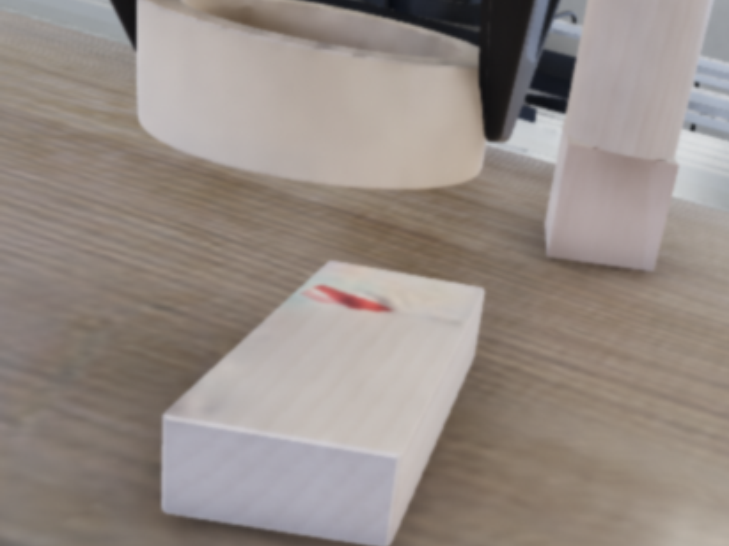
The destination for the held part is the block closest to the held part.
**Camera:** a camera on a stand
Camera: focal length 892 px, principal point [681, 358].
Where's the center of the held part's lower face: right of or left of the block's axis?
Left
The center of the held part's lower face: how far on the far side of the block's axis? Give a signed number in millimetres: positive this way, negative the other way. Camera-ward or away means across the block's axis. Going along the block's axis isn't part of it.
-4.9
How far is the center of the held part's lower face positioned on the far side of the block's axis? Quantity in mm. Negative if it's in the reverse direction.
-4.9
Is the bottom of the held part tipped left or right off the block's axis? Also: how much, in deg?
Left, 1°
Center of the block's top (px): [357, 336]
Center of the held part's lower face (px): [322, 141]
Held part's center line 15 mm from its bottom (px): [330, 24]
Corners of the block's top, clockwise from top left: [157, 413], [326, 256], [487, 287], [403, 455]
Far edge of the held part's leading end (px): [327, 109]
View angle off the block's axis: 65°
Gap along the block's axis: 30.7 mm
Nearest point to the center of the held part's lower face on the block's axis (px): [372, 139]
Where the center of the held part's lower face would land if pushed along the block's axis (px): [311, 348]
